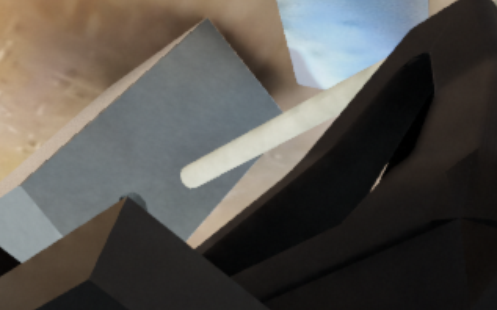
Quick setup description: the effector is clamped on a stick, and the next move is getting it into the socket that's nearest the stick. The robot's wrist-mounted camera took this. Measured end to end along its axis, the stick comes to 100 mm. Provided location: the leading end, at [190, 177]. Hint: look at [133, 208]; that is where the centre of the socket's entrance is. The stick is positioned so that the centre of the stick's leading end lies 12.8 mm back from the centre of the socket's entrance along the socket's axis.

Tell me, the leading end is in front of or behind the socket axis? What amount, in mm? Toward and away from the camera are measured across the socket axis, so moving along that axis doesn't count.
7.1 mm behind
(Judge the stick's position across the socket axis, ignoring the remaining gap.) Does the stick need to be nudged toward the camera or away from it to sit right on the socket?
Toward it
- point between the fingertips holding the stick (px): [470, 21]
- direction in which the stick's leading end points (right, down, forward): [-0.56, 0.38, 0.74]
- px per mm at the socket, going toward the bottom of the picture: 4.8
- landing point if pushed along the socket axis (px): [156, 195]
